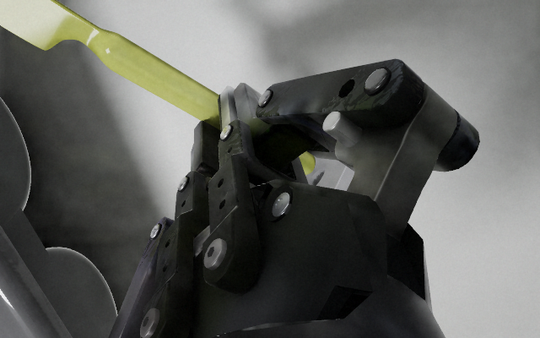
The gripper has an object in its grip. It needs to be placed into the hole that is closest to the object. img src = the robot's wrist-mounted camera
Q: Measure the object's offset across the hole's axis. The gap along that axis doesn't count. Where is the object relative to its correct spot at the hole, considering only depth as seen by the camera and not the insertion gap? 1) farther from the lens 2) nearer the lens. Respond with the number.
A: 2
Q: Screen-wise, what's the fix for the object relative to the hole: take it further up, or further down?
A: Take it further down on the screen.
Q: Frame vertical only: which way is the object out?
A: Toward the top
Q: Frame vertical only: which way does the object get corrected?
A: Toward the bottom
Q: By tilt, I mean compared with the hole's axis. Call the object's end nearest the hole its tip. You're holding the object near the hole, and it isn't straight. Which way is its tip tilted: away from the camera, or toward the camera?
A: away
